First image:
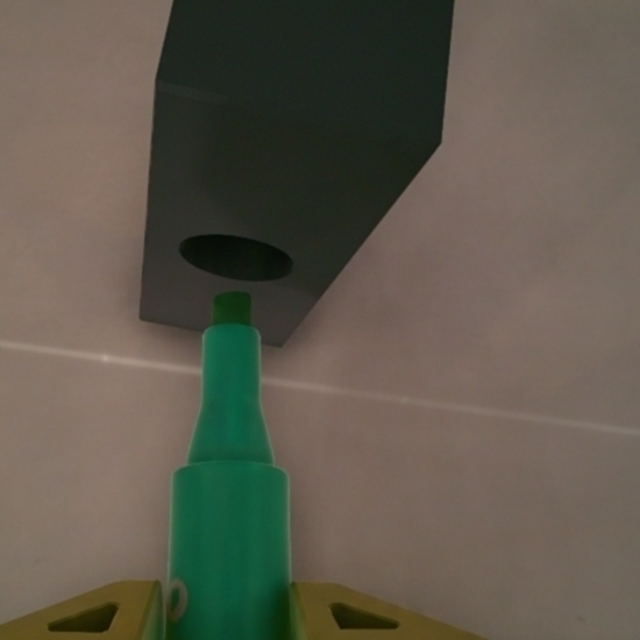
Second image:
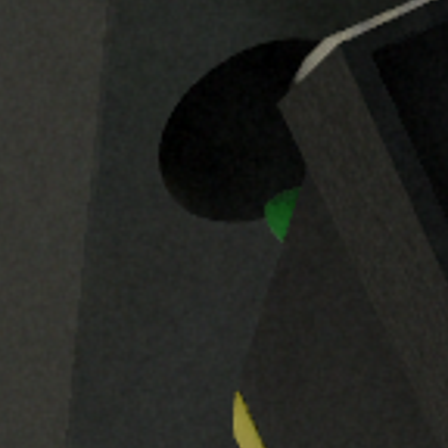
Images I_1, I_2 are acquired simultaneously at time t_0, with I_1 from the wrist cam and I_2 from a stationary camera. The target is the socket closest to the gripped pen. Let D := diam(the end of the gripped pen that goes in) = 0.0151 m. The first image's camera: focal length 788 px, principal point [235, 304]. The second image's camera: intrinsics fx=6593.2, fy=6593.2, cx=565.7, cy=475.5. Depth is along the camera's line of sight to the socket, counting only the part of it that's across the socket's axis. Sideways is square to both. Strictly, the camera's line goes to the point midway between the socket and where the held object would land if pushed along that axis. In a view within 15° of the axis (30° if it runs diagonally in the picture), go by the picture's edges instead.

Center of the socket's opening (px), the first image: [236, 259]
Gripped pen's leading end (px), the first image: [232, 292]
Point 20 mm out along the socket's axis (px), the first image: [211, 397]
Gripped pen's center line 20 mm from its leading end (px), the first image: [231, 428]
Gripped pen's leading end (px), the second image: [286, 196]
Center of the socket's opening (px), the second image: [263, 131]
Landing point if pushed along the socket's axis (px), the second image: [265, 165]
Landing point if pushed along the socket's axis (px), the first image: [236, 267]
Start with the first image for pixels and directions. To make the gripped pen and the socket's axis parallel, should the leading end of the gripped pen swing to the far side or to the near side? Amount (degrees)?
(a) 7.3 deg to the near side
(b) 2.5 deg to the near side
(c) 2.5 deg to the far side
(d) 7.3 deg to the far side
a
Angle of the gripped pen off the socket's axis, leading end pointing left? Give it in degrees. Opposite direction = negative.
8.5
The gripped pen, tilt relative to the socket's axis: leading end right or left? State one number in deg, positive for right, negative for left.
-8.5
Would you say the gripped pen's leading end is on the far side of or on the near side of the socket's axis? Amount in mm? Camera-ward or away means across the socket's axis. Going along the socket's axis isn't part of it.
3 mm to the far side
